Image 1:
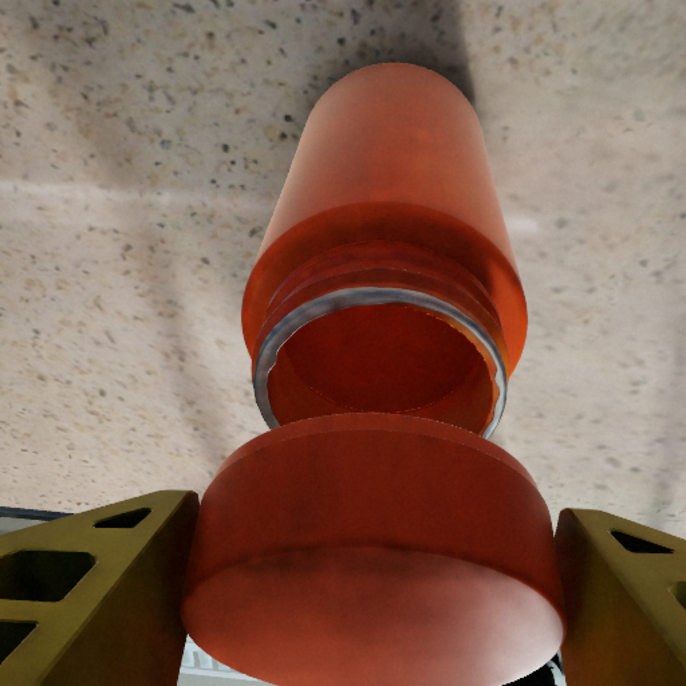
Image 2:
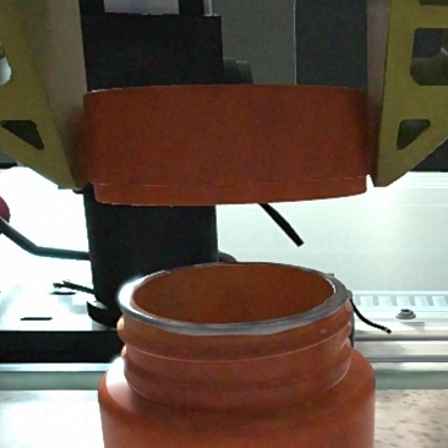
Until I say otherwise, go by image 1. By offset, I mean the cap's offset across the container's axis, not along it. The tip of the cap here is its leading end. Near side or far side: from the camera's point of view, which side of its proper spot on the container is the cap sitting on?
Far side
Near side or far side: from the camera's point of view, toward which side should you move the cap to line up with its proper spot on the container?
Near side
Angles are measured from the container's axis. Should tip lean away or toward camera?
away
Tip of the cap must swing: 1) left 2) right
2
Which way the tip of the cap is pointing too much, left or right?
It points too much to the left.
